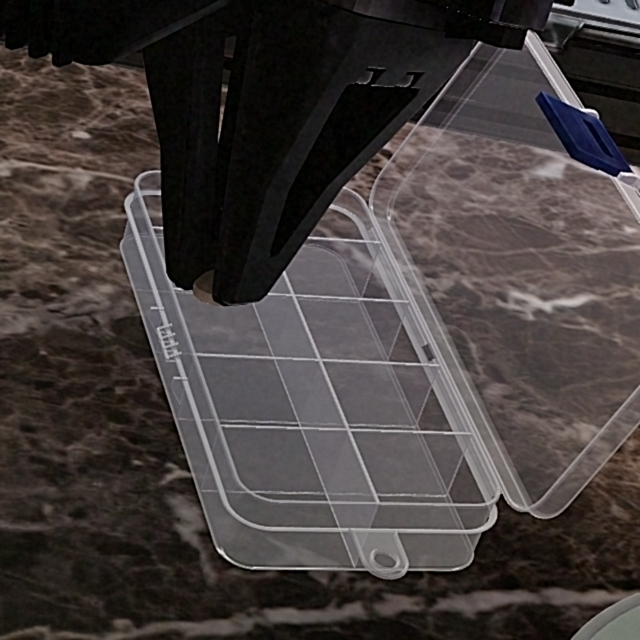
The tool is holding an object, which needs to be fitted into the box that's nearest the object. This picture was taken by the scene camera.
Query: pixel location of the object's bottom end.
(217, 298)
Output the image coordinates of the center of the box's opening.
(245, 323)
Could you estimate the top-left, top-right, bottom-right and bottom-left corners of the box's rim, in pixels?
(173, 289), (292, 296), (318, 358), (195, 353)
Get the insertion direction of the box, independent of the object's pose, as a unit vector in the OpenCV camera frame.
[-0.26, 0.79, 0.56]
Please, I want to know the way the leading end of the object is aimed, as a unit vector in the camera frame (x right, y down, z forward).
[-0.13, 0.85, 0.51]
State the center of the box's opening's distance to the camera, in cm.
51.2 cm
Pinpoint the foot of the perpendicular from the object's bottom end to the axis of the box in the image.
(250, 307)
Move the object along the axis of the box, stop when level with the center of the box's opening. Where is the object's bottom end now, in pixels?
(212, 314)
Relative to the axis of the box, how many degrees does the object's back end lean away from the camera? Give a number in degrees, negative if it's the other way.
4
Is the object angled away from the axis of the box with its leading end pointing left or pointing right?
Right
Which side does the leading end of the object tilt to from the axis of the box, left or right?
Right
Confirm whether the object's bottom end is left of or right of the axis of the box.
Left
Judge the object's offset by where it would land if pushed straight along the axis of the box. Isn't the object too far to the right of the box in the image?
No
